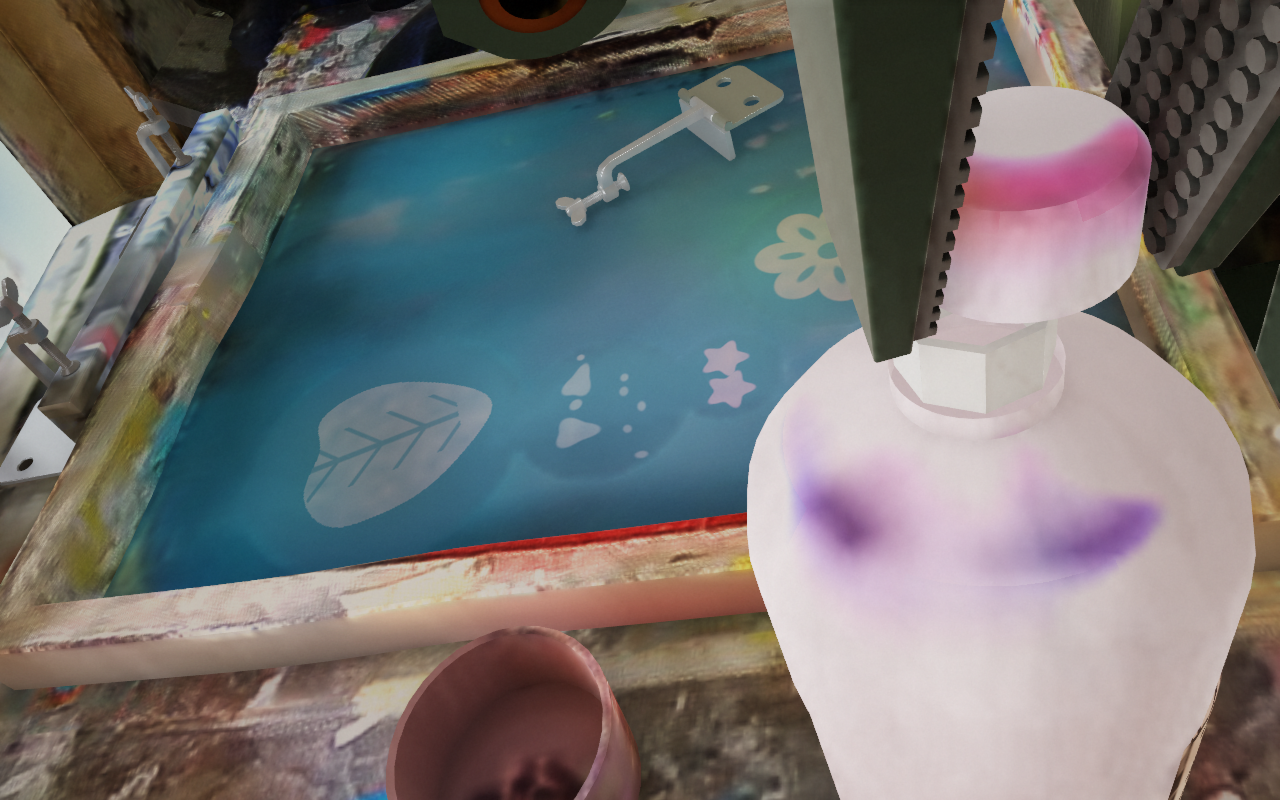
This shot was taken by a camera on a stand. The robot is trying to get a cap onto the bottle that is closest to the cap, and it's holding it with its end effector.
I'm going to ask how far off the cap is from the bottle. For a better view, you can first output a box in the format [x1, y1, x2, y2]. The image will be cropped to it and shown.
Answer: [780, 80, 1210, 510]
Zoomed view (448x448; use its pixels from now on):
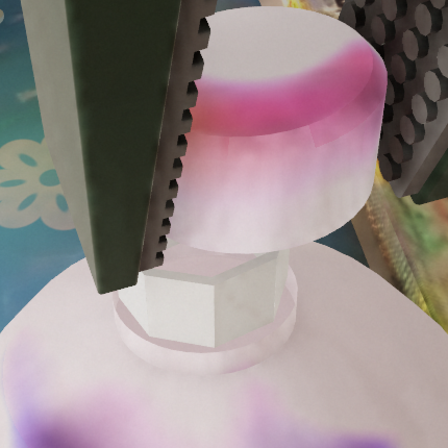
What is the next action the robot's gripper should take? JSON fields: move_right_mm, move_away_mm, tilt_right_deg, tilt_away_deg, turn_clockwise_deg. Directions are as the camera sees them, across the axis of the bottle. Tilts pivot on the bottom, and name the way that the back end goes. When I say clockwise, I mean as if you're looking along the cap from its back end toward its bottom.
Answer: {"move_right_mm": -5.4, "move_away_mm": 3.1, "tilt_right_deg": 0, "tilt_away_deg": 0, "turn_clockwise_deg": 0}
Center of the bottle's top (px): [200, 223]
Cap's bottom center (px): [245, 176]
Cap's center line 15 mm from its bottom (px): [247, 73]
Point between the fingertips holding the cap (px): [244, 149]
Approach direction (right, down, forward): [0.26, 0.65, 0.72]
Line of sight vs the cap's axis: 48°
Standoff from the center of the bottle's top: 10.6 mm
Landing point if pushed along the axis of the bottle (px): [244, 238]
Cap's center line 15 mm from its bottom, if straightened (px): [247, 73]
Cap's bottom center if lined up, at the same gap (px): [198, 162]
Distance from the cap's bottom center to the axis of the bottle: 6.2 mm
